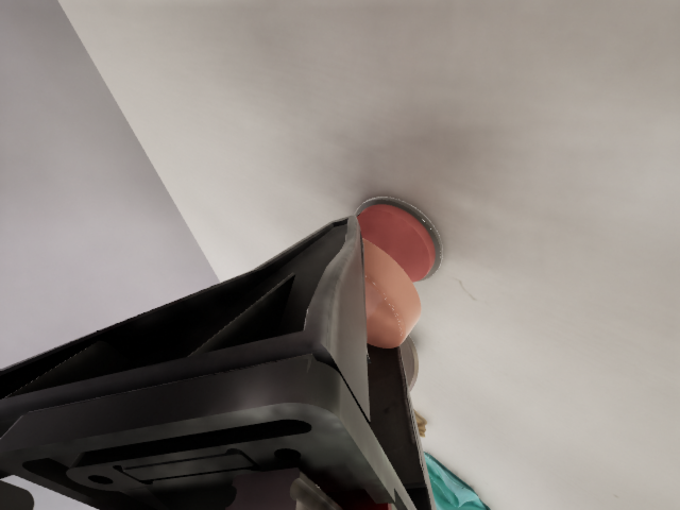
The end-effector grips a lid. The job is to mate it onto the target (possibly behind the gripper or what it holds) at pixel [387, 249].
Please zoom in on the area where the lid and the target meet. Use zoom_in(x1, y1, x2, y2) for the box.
zoom_in(270, 150, 490, 370)
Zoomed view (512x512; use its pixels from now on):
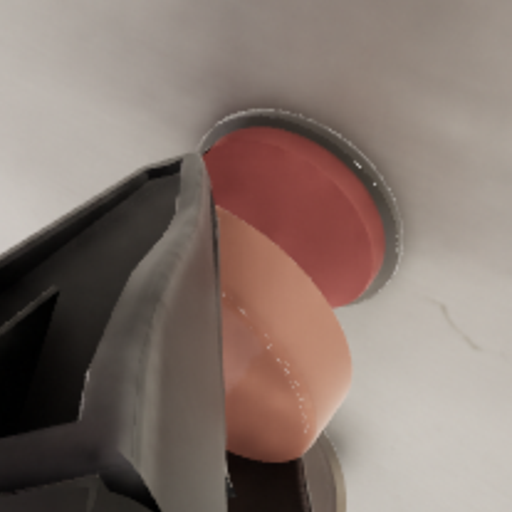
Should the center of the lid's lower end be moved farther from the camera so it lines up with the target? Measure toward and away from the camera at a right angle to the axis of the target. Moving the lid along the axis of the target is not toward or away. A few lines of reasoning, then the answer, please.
Leading end at (221, 310), target at (273, 231)
Gap along the axis ≈ 29.8 mm
Pushed straight on, it lands at (297, 223)
Its miss has a component of 21.8 px closer to the camera
Scale that way ≈ 2.86 px/mm
Offset = 21.8 / 2.86 = 7.6 mm
Answer: yes
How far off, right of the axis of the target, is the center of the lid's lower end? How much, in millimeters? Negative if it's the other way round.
2.7
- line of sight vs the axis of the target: 51°
